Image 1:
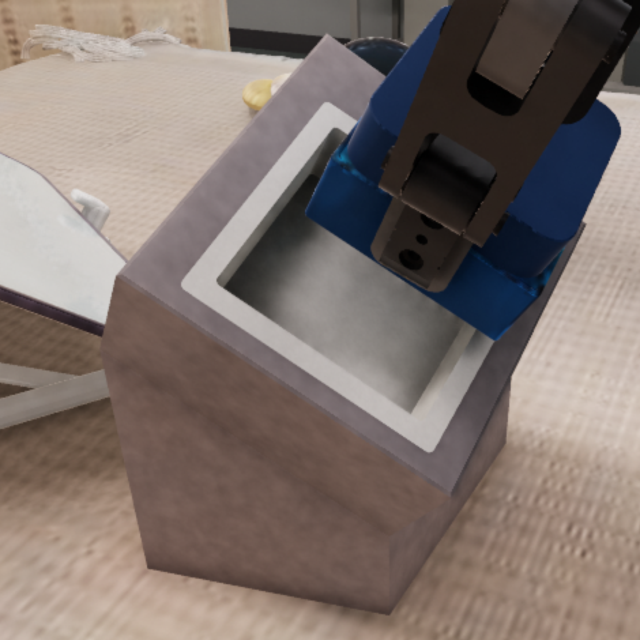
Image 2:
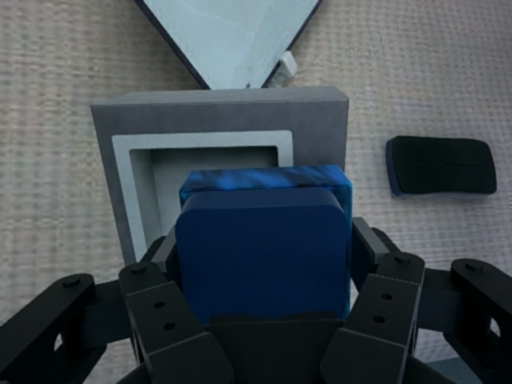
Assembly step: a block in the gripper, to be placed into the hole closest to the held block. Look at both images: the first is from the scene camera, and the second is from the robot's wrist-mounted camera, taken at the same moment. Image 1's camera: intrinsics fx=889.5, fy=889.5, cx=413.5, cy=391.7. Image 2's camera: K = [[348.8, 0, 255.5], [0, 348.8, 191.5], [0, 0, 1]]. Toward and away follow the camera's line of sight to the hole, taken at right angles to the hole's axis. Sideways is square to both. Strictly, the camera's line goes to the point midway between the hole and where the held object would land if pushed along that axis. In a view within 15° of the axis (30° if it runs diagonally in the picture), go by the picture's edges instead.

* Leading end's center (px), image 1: (448, 206)
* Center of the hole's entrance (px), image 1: (380, 264)
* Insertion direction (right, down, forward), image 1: [-0.39, 0.36, 0.85]
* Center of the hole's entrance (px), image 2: (211, 214)
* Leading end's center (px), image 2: (268, 233)
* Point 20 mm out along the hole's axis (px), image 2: (202, 236)
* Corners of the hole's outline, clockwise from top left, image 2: (128, 148), (283, 145), (284, 273), (151, 272)
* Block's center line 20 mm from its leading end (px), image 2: (270, 255)
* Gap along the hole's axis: 5.2 mm
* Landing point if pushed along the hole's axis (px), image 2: (269, 228)
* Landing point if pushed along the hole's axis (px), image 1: (440, 216)

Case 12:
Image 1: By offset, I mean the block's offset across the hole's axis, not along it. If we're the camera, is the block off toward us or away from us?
away from us

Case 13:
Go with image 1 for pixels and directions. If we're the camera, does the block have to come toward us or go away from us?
toward us

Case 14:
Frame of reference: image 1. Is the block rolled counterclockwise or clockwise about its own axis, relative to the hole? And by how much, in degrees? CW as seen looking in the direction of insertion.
0.1° clockwise

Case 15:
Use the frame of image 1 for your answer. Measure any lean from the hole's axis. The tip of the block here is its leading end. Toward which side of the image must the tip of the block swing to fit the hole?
Left

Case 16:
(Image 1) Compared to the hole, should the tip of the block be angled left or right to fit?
Left.

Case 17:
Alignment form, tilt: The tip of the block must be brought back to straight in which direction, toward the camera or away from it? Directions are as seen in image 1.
The tip must be brought back 4.0° away from the camera.
